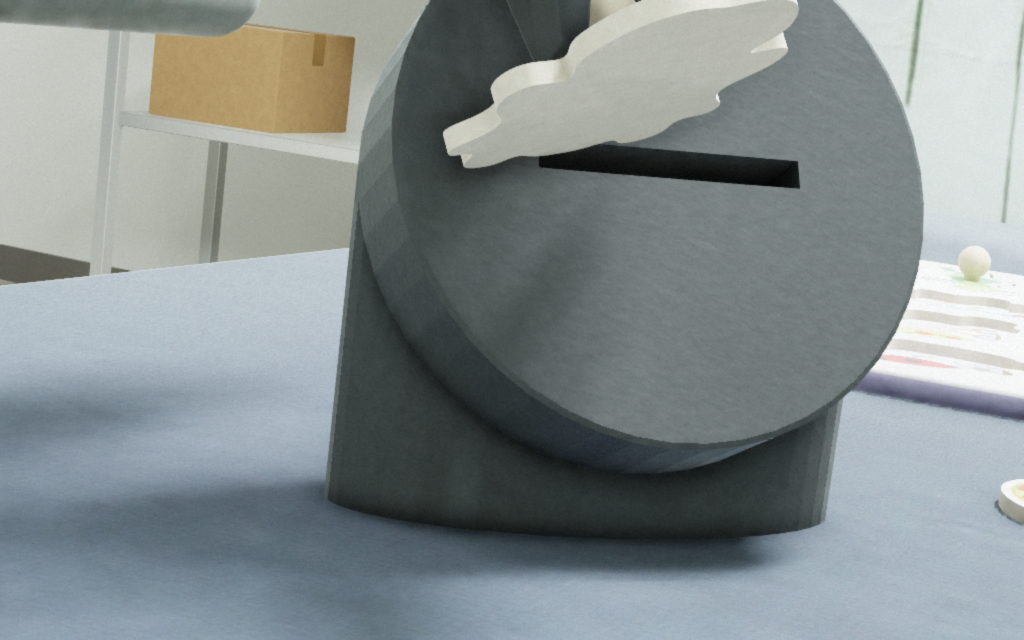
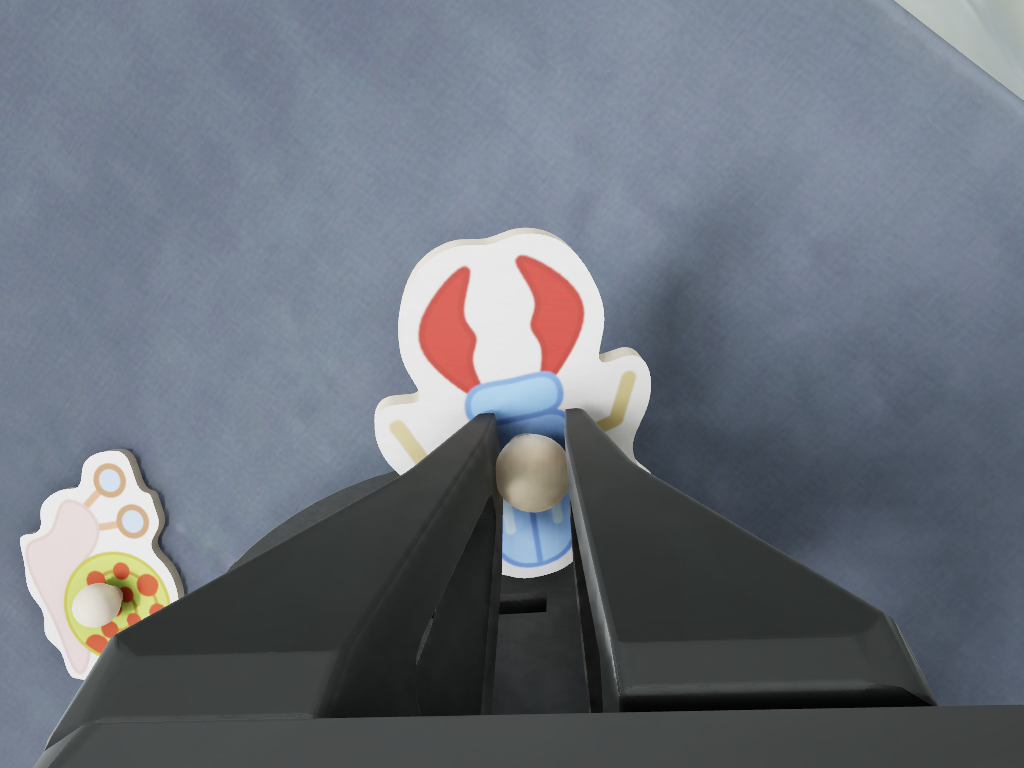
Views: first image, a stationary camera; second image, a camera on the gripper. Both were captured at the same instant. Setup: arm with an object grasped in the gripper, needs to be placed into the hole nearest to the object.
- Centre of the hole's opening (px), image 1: (672, 164)
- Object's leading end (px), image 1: (554, 145)
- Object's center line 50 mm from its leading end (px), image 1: (679, 38)
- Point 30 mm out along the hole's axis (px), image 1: (748, 102)
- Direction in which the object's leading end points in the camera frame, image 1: [-0.33, 0.22, 0.92]
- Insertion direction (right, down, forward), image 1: [-0.33, 0.25, 0.91]
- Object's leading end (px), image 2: (541, 571)
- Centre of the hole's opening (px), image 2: (422, 608)
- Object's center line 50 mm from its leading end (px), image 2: (502, 335)
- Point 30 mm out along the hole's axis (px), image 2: (388, 490)
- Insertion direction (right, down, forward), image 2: [0.14, 0.86, 0.50]
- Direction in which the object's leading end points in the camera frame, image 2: [0.14, 0.87, 0.46]
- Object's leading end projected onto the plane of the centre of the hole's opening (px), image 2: (545, 597)
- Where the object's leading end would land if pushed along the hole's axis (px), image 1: (540, 158)
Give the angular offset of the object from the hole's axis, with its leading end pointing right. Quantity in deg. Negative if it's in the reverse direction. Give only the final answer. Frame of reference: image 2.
0
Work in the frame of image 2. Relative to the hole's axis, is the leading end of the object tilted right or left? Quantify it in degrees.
0°
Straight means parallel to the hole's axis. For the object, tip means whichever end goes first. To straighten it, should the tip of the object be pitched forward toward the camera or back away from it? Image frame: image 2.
The tip should be pitched back away from the camera.
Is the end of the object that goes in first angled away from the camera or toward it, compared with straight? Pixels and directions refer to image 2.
toward
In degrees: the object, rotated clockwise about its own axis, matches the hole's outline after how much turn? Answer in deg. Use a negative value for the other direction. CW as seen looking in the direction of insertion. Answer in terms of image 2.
14
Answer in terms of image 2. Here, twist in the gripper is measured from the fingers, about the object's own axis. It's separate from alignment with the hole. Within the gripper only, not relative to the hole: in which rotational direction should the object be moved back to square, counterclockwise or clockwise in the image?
Clockwise
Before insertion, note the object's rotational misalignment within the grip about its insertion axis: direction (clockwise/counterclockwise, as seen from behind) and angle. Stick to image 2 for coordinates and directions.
Counterclockwise, 13°
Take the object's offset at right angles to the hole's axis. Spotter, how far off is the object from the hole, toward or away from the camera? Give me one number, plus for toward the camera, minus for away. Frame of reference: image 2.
+5.3 mm
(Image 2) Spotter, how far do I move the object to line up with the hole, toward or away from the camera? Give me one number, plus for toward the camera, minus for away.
-5.3 mm
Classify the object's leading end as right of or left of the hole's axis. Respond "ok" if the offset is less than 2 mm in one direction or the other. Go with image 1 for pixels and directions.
Left
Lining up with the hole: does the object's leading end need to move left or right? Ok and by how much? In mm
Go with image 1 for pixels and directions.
Right, 24.5 mm
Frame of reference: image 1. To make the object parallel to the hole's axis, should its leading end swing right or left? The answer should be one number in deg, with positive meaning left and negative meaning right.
0
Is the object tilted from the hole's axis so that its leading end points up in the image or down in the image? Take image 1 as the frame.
Up
